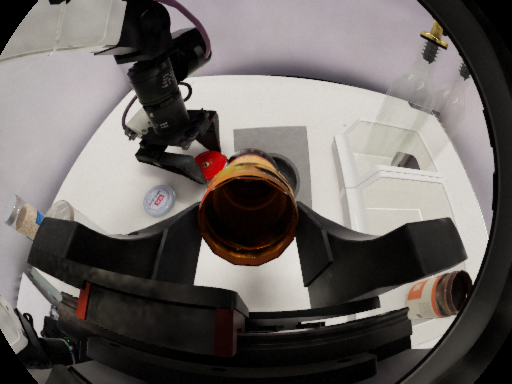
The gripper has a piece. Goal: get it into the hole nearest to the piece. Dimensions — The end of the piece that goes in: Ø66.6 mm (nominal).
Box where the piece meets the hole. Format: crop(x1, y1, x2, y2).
crop(190, 80, 380, 270)
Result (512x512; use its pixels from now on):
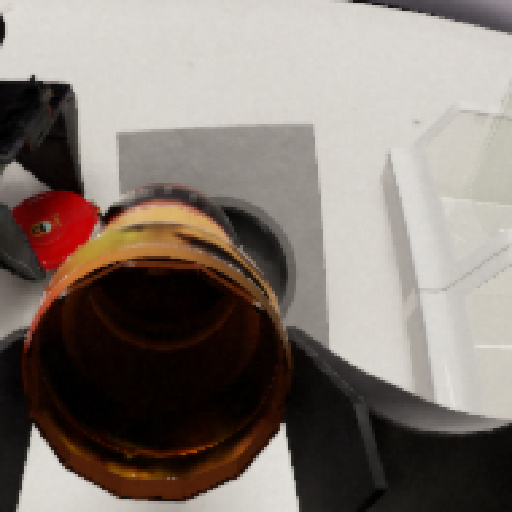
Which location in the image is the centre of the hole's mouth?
(219, 274)
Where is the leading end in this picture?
(164, 253)
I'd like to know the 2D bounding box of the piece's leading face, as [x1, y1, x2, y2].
[98, 186, 232, 316]
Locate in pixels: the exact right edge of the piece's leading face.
(232, 253)
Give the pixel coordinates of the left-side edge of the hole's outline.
(150, 274)
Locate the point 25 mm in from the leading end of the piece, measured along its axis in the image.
(164, 266)
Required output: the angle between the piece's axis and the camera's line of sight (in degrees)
13
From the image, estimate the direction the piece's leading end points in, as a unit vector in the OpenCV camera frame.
[-0.01, -0.31, 0.95]
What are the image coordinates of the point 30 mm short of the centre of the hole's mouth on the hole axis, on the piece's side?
(225, 274)
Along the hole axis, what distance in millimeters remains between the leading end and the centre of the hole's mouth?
Unclear from nearly end-on: about 6 to 34 mm. A look from the side would help.
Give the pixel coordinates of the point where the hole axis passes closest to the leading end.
(222, 274)
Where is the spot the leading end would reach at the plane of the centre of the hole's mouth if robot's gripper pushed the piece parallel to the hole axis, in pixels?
(165, 254)
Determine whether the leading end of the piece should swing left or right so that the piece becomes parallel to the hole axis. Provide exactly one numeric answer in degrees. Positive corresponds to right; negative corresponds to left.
0
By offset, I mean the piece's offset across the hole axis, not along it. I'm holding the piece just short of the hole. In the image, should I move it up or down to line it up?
down
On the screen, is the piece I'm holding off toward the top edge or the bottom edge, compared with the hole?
top
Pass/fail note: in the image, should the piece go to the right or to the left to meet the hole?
To the right
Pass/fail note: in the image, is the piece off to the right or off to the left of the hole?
Off to the left
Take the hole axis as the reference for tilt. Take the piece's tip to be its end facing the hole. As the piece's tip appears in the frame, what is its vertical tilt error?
Tip tilted up
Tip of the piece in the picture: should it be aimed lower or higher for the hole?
lower
